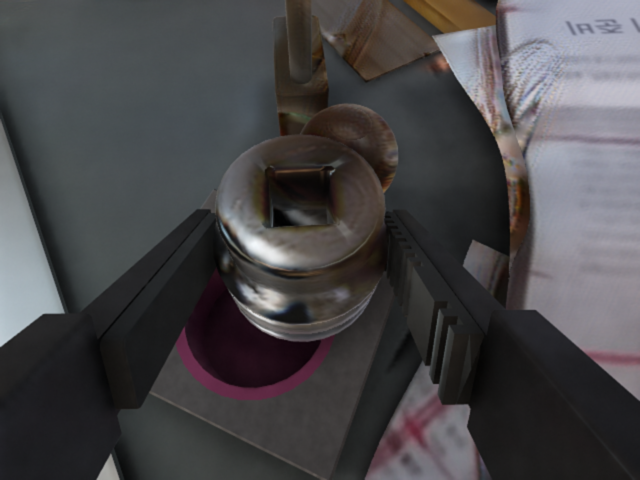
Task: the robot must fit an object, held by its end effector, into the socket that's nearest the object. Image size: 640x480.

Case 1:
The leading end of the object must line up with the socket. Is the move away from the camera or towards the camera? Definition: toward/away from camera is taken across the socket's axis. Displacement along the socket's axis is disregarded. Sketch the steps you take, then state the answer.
Leading end at (302, 268), socket at (256, 311)
Gap along the axis ≈ 12.9 mm
Pushed straight in, it lands at (303, 283)
Its miss has a component of 14.9 px away from the camera
Scale that way ≈ 2.98 px/mm
Offset = 14.9 / 2.98 = 5.0 mm
So: towards
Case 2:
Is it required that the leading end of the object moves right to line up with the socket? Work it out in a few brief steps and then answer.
Leading end at (302, 268), socket at (256, 311)
Gap along the axis ≈ 12.9 mm
Pushed straight in, it lands at (303, 283)
Its miss has a component of 52.6 px right
Scale that way ≈ 3.15 px/mm
Offset = 52.6 / 3.15 = 16.7 mm
So: no
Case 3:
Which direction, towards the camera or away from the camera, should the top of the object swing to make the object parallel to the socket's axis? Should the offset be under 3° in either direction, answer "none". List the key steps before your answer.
If it were straight, the object would be seen about 22° from end-on
It's seen about 23° from end-on
Its top leans 23 - 22 = 1° away from the camera, so its leading end points towards the camera
So: none
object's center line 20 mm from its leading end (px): (302, 237)
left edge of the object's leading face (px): (230, 287)
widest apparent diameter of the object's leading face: 146 px
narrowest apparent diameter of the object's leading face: 135 px
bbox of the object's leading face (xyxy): [229, 207, 374, 342]
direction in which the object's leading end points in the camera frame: [-0.03, 0.46, 0.89]
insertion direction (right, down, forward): [-0.02, 0.45, 0.89]
